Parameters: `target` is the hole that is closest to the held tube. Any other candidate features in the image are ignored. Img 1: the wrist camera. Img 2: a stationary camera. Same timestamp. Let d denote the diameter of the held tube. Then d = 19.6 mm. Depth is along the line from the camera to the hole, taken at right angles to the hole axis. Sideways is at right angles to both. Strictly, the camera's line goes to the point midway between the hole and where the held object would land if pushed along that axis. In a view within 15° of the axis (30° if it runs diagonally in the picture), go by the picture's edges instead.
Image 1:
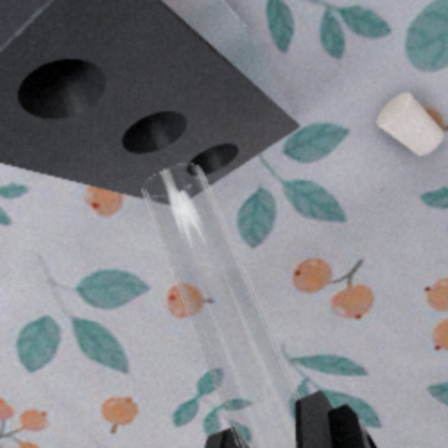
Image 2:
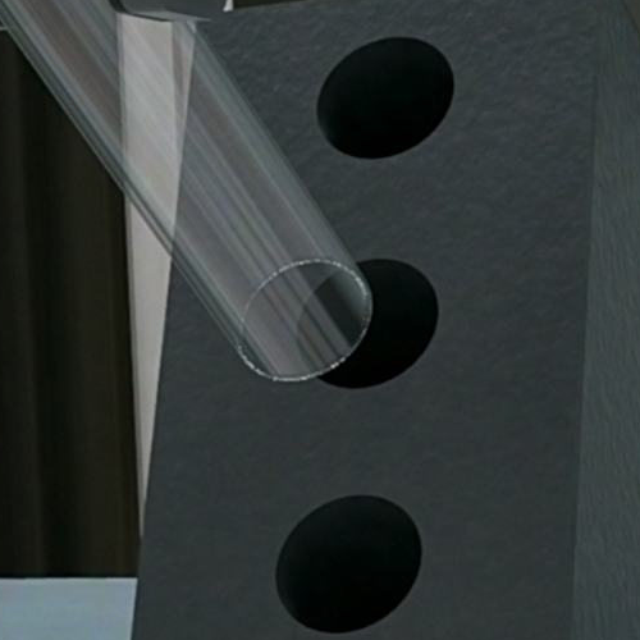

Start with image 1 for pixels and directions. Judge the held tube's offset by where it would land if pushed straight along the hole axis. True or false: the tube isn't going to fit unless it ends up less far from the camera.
True
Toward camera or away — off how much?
8 mm away from the camera.
